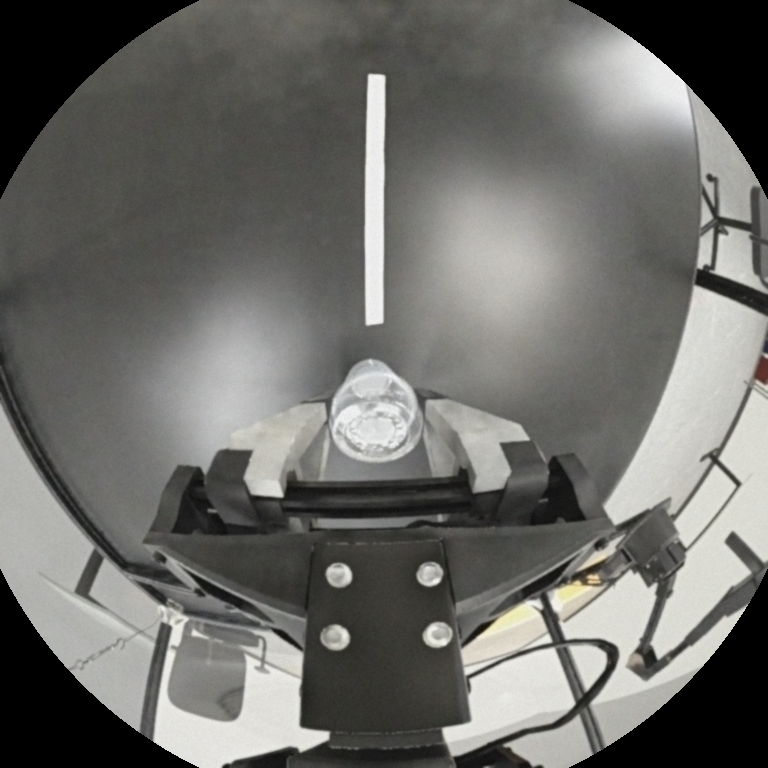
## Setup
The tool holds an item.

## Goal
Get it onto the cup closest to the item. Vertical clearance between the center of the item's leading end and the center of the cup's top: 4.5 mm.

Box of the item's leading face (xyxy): [329, 386, 423, 454]
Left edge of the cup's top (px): [331, 417]
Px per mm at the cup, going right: 2.0

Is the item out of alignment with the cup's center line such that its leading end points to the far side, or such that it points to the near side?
Near side

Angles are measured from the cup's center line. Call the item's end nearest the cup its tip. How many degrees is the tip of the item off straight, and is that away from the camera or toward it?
8°, toward the camera

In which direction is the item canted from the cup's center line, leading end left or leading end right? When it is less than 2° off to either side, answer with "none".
Right

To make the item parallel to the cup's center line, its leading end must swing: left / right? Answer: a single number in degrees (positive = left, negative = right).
5
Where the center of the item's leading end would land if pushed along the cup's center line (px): [375, 419]
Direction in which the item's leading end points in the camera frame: [-0.04, -0.58, 0.81]
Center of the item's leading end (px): [376, 424]

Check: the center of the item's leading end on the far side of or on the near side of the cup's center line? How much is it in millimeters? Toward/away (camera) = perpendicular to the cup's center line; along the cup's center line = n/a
5 mm to the far side

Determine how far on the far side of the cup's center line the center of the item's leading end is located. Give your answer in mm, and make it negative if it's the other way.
5
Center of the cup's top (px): [374, 411]
